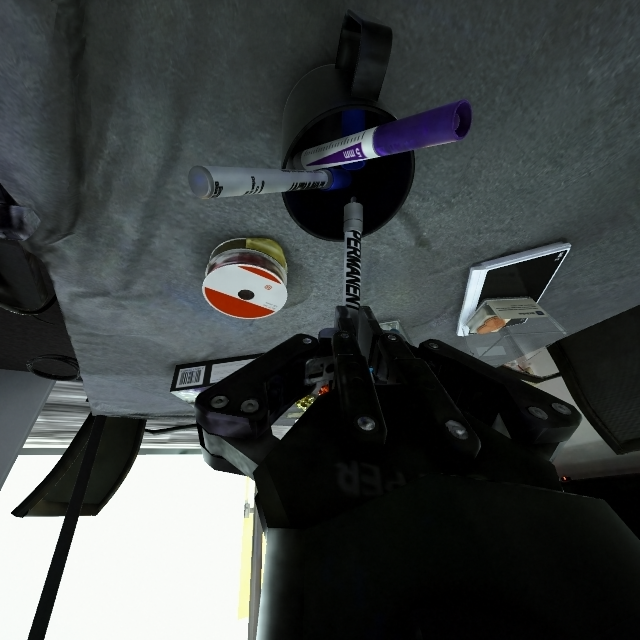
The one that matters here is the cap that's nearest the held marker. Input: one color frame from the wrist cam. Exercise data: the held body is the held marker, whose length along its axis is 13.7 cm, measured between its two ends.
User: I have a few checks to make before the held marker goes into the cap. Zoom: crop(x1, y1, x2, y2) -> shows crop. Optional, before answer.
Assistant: crop(290, 120, 440, 270)
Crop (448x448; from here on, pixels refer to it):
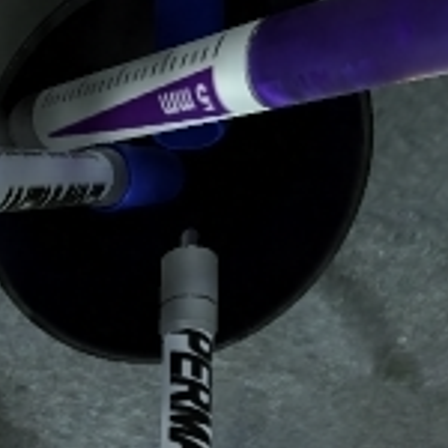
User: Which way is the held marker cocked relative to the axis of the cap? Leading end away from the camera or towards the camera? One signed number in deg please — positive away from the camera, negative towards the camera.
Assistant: 12
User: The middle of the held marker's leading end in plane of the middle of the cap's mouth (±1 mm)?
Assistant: No
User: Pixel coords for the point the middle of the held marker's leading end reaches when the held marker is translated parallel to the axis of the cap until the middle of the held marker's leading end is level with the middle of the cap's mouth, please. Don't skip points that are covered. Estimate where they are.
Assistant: (190, 122)
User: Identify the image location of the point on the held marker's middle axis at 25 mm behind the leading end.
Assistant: (188, 332)
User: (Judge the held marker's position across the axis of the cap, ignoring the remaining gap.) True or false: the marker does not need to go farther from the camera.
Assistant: False
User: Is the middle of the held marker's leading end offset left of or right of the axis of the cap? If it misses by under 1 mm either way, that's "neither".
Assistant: neither
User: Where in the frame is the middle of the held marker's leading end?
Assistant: (190, 229)
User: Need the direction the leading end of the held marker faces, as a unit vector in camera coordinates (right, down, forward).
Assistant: [0.03, -0.99, 0.11]
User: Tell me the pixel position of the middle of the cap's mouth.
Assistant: (188, 133)
